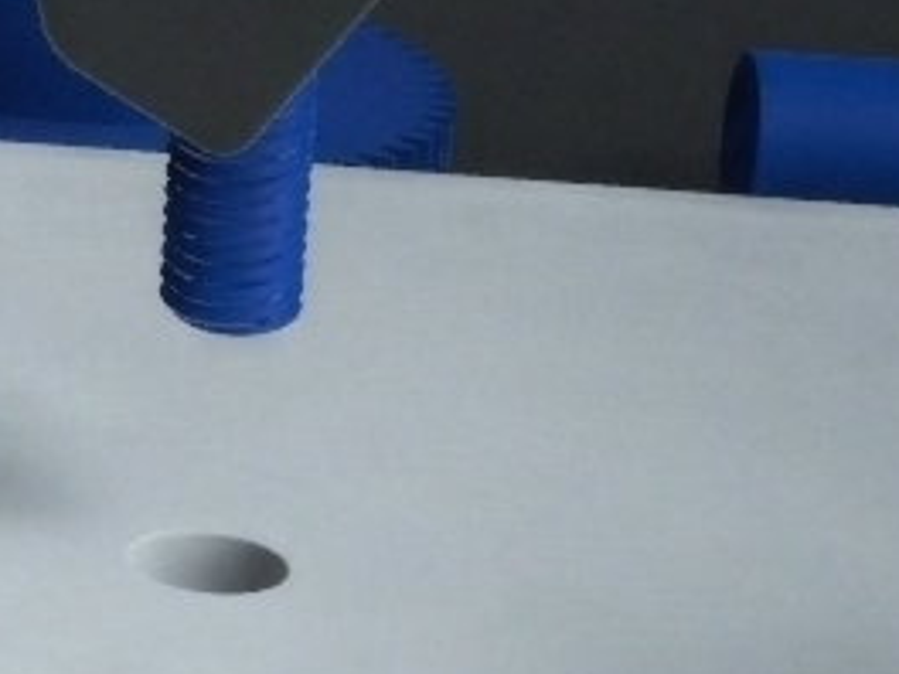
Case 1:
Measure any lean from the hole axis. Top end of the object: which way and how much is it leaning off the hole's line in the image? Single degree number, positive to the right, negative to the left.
-2°
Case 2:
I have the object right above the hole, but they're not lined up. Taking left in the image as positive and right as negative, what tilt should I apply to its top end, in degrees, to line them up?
-2°
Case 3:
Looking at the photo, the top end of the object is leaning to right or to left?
left
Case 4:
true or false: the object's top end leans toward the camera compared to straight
true
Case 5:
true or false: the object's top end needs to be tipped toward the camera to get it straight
false
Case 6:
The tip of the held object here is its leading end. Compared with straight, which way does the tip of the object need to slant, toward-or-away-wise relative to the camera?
Toward the camera
